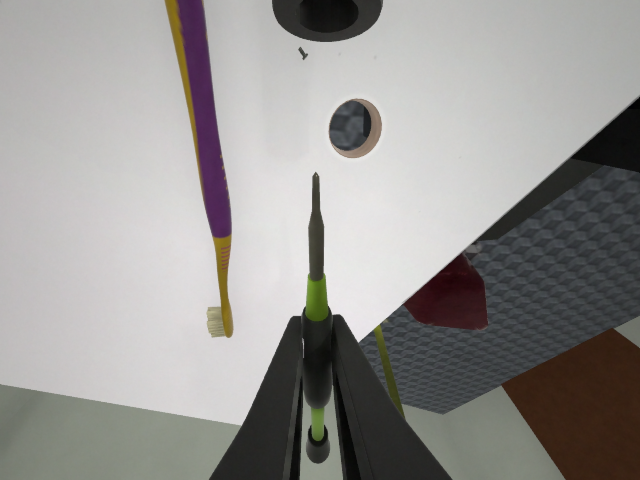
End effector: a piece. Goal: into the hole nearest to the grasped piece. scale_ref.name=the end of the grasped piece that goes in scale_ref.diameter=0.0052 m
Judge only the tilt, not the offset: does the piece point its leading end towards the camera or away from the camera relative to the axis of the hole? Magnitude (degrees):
Towards, 10°
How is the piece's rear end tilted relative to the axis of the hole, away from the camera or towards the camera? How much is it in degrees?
Away, 10°
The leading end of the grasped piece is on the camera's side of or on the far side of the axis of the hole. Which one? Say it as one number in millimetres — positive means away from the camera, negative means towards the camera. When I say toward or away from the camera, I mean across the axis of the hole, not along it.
-4.6
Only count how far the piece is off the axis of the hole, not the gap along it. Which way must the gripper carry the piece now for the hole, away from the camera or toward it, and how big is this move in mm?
Away from the camera, 4.6 mm.
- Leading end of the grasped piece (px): (315, 171)
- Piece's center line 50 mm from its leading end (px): (317, 336)
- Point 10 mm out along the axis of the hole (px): (326, 84)
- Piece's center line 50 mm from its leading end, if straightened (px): (316, 363)
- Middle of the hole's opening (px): (327, 15)
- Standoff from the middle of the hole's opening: 25.2 mm
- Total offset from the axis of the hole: 5.0 mm
